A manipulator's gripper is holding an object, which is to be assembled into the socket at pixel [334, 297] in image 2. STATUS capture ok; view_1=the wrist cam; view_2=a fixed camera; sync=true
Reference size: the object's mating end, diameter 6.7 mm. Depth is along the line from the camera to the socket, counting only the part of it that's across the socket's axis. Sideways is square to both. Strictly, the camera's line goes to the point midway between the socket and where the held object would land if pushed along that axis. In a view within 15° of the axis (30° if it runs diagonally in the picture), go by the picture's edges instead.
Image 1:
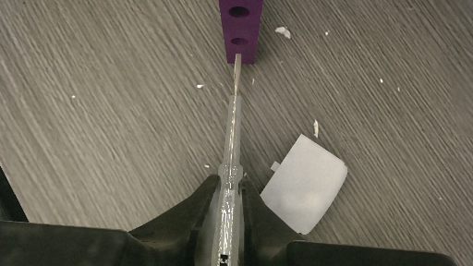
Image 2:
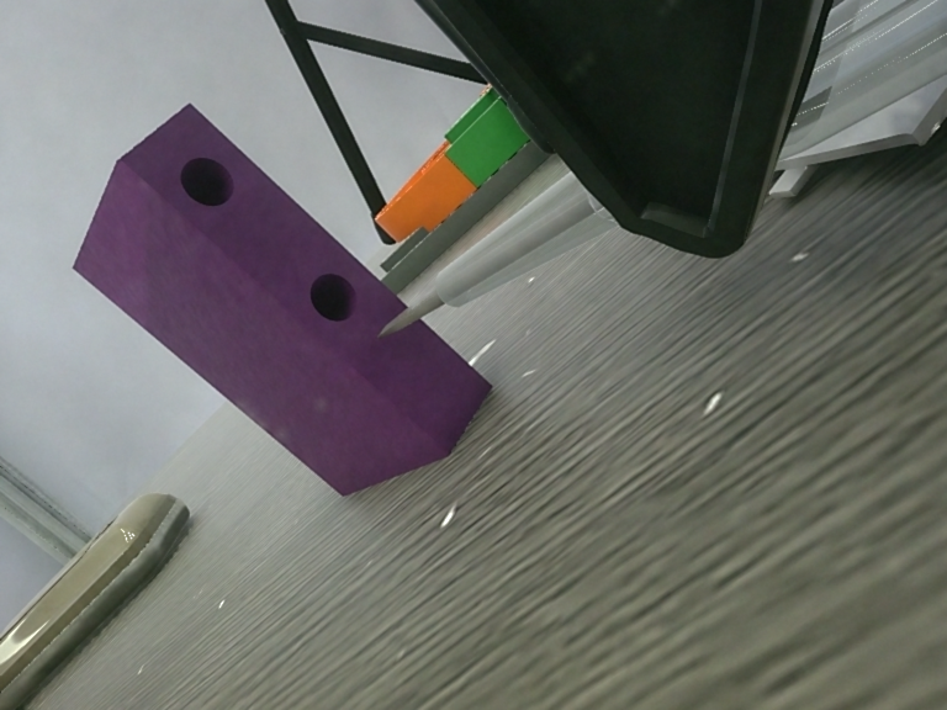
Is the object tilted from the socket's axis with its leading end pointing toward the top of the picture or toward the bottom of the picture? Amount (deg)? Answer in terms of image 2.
Up, 1.3 degrees
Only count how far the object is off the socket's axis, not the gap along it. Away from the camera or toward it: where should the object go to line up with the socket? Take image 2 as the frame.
Toward it
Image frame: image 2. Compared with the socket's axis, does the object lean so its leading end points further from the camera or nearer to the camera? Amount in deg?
Further, 1.2 degrees
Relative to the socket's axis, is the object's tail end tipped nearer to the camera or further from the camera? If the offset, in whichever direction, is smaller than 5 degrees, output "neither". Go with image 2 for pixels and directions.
neither
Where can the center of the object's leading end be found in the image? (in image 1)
(238, 54)
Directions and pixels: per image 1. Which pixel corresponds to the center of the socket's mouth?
(239, 41)
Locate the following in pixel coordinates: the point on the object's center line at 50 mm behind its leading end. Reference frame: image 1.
(232, 146)
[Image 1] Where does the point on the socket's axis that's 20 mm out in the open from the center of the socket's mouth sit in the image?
(237, 80)
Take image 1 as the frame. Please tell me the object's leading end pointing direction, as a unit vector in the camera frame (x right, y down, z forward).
[0.07, -1.00, 0.07]
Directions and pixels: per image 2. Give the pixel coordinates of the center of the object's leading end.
(382, 332)
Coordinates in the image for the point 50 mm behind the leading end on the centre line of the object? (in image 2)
(565, 217)
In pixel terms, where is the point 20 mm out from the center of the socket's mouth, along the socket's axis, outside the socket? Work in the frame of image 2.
(387, 251)
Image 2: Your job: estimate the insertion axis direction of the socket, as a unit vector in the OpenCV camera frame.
[-0.53, 0.29, 0.80]
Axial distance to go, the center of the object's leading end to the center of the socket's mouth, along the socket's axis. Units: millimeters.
2.7 mm
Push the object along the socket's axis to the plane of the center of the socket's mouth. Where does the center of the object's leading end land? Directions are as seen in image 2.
(375, 337)
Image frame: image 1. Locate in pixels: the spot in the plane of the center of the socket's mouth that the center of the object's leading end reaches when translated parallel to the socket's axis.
(238, 49)
